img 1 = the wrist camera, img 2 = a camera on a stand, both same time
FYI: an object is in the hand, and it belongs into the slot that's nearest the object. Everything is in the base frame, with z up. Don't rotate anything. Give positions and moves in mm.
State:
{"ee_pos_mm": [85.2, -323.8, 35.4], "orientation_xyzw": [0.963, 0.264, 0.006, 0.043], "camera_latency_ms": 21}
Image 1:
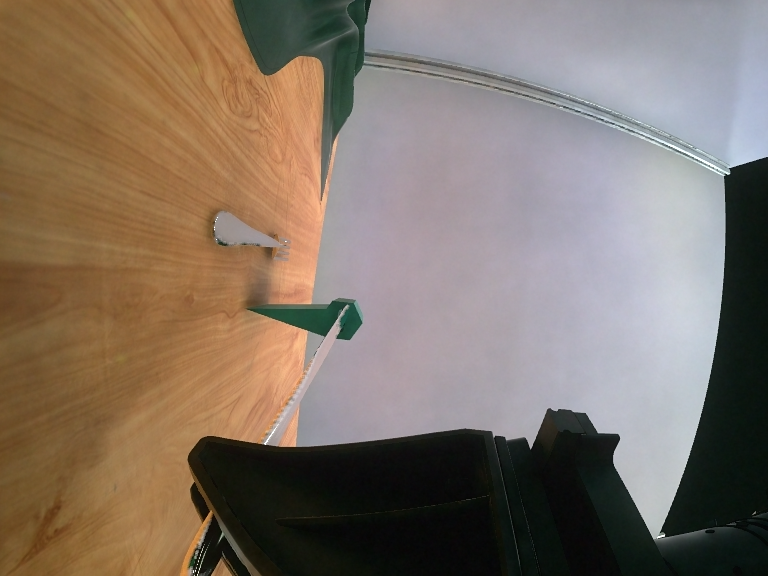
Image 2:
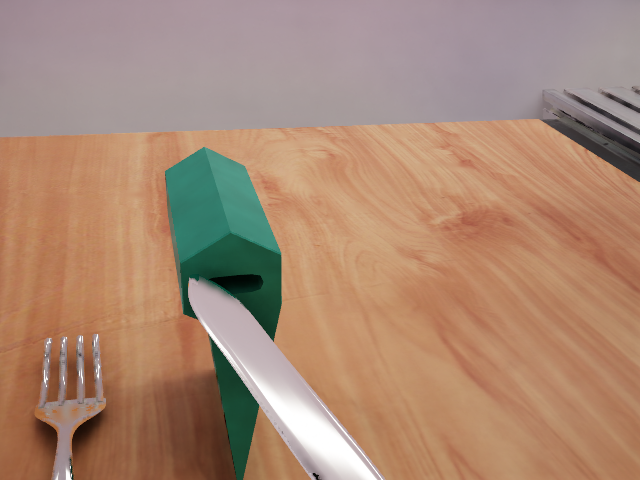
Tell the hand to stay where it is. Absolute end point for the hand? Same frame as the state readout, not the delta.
[85.2, -323.8, 35.4]
